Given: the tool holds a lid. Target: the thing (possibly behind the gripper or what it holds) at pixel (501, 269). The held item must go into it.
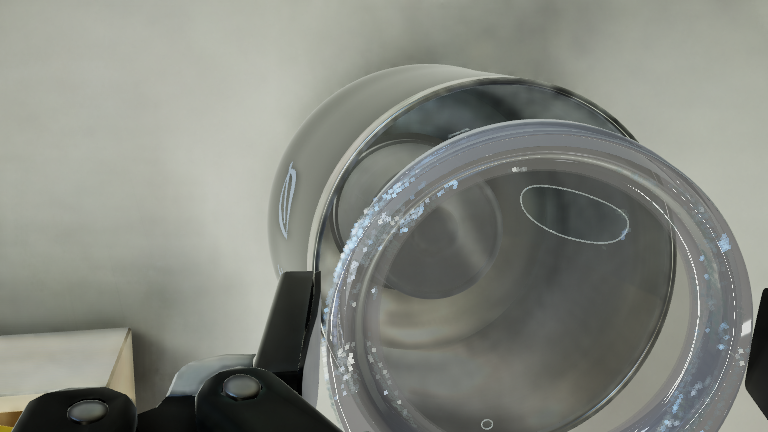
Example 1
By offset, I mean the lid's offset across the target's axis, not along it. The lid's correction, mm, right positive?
-1 mm

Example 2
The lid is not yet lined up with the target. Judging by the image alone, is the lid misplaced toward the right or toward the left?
Toward the right

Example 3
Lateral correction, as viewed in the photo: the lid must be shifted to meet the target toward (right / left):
Left

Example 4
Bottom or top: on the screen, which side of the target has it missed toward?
bottom

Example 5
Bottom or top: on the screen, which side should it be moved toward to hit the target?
top

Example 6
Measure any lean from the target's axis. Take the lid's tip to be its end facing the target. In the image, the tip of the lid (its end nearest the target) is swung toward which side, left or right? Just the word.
right

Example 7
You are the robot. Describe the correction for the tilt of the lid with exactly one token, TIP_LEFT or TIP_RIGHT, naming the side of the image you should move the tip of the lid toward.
TIP_LEFT

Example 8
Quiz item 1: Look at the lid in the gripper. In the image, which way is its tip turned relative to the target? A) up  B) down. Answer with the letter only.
A

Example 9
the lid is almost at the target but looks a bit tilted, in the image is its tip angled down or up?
its tip is angled up.

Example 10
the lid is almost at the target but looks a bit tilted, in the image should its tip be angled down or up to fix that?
its tip should be angled down.
